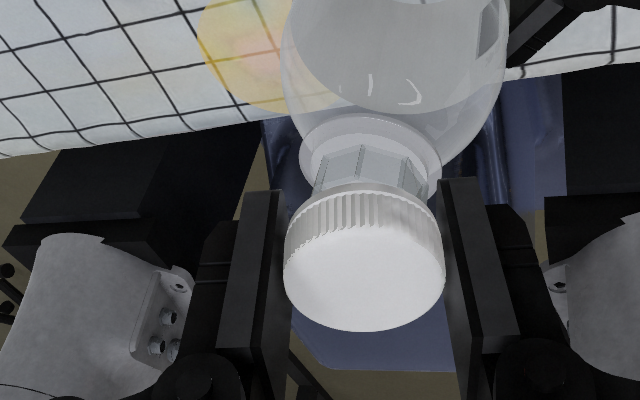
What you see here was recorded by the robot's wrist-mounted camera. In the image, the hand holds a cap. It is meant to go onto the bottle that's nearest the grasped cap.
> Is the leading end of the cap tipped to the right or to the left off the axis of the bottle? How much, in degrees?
9 degrees left
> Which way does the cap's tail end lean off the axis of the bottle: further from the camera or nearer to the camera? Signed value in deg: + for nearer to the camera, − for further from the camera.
10
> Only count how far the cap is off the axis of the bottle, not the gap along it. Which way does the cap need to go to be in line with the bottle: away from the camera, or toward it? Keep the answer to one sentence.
It needs to go away from the camera.
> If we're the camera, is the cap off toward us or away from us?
toward us
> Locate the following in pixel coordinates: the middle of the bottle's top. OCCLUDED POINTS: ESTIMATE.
(364, 214)
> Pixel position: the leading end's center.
(362, 238)
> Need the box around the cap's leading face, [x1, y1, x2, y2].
[286, 181, 438, 286]
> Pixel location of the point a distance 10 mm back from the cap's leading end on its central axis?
(363, 278)
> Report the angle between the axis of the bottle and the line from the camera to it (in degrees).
53
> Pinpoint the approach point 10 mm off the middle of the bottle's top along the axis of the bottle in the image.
(356, 254)
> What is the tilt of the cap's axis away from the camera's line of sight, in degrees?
46
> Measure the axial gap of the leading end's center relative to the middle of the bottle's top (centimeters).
0.78
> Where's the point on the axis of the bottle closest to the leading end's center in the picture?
(358, 245)
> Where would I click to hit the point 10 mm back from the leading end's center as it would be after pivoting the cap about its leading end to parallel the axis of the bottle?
(353, 282)
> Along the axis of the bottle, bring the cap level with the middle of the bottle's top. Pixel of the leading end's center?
(368, 206)
